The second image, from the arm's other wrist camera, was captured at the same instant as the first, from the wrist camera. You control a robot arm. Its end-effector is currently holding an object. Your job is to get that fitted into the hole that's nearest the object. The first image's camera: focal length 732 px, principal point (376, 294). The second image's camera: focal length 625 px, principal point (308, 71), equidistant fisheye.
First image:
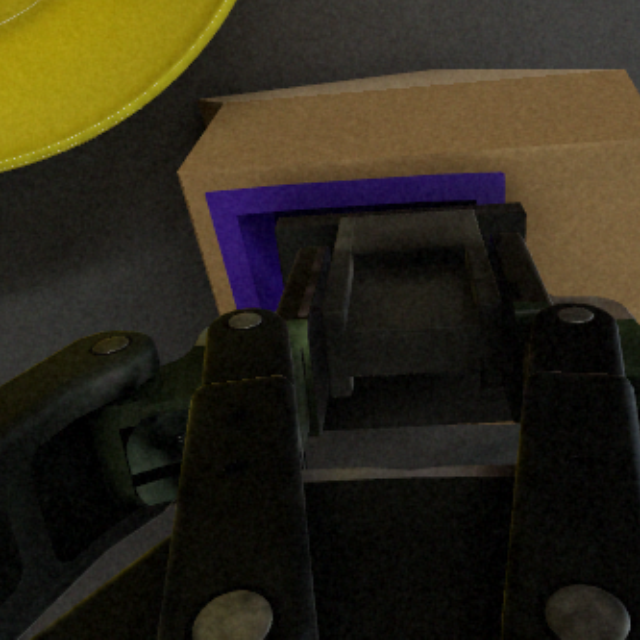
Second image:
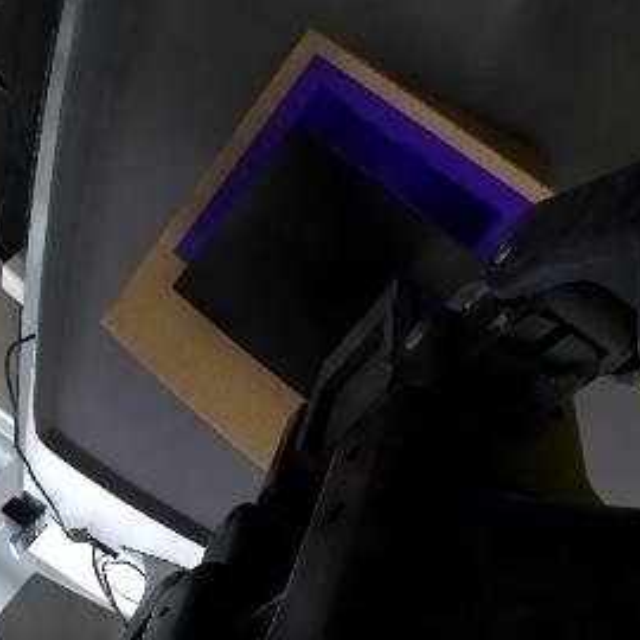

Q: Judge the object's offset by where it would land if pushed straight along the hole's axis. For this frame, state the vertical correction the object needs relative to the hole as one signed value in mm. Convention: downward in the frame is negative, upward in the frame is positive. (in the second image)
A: +11 mm
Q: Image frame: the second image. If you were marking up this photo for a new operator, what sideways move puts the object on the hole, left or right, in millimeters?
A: Right, 4 mm
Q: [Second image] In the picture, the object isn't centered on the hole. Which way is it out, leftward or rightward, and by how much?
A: Leftward, 4 mm
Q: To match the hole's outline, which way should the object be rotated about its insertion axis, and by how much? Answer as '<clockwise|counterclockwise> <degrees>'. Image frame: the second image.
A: counterclockwise 2
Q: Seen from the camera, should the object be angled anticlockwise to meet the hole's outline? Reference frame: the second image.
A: Yes
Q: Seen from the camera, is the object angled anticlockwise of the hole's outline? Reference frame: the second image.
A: No
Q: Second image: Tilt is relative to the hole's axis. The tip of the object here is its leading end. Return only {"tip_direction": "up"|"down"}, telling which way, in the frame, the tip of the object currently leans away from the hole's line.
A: {"tip_direction": "up"}
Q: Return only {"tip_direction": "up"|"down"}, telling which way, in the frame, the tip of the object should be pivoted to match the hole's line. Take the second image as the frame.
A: {"tip_direction": "down"}
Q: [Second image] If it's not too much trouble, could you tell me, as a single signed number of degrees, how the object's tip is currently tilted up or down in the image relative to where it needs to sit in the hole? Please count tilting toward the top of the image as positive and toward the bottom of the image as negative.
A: +10°
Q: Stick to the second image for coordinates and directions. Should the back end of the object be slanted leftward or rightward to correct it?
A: It should be slanted leftward.
